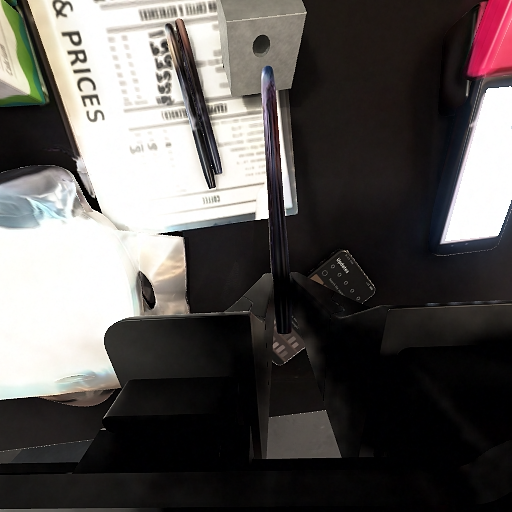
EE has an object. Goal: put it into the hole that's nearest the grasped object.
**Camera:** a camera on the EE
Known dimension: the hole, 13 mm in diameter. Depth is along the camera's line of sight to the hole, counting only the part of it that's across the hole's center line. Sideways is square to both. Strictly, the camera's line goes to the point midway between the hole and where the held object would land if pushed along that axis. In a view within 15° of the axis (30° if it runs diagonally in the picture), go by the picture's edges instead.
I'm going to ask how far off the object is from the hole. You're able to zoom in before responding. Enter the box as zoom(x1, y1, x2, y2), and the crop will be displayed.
zoom(170, 10, 310, 150)
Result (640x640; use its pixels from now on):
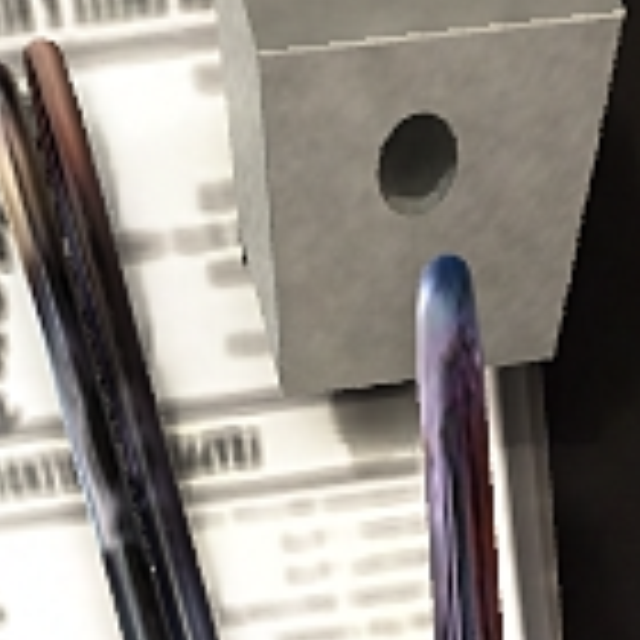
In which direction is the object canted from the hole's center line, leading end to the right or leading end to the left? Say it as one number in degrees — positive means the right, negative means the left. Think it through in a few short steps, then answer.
Leading end at (445,280)
50 mm back along its center line: (465,585)
If it were straight, that would be at (535,564)
The difference has a component of 73.9 px to the left
At about 7.79 px/mm, that's 73.9 / 7.79 = 9.5 mm
Its back end leans asin(9.5 / 50) = 11° that way, so its leading end points to the right
Answer: +11
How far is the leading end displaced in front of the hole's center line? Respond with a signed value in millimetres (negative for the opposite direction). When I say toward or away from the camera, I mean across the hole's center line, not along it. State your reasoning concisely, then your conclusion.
Leading end at (445,280), hole at (417,167)
Gap along the axis ≈ 25.2 mm
Pushed straight in, it lands at (405,153)
Its miss has a component of 18.8 px toward the viewer
Scale that way ≈ 7.48 px/mm
Offset = 18.8 / 7.48 = 2.5 mm
Answer: +2.5
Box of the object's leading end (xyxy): [418, 250, 473, 309]
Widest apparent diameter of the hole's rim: 108 px
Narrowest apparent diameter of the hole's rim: 78 px
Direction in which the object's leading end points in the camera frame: [-0.04, -0.99, 0.17]
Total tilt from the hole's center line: 11°
